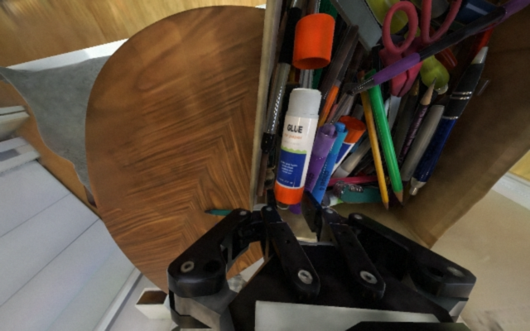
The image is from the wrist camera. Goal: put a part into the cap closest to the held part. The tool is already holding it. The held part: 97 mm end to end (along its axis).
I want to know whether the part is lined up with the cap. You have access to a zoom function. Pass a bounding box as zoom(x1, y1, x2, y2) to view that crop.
zoom(230, 50, 450, 270)
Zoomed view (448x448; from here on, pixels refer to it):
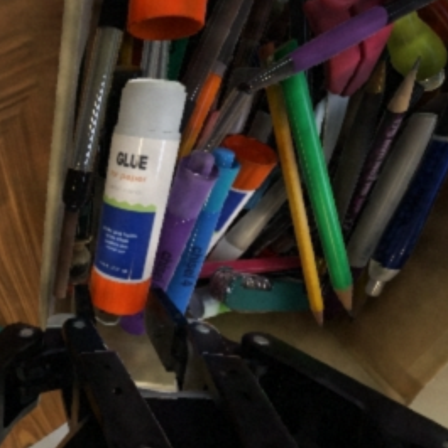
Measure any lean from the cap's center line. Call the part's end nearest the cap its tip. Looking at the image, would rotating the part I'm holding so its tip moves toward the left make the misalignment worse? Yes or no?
No
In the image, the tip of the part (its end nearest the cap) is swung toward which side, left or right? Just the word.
right
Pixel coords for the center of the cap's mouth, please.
(164, 29)
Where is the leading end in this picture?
(155, 82)
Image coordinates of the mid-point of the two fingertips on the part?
(115, 303)
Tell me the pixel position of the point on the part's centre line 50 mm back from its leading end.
(135, 208)
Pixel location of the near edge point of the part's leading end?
(155, 78)
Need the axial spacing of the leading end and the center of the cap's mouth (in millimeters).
19.0 mm
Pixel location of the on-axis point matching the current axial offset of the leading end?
(159, 83)
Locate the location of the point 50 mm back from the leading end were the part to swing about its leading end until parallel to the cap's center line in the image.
(144, 211)
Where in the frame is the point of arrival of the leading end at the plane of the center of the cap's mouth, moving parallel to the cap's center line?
(160, 26)
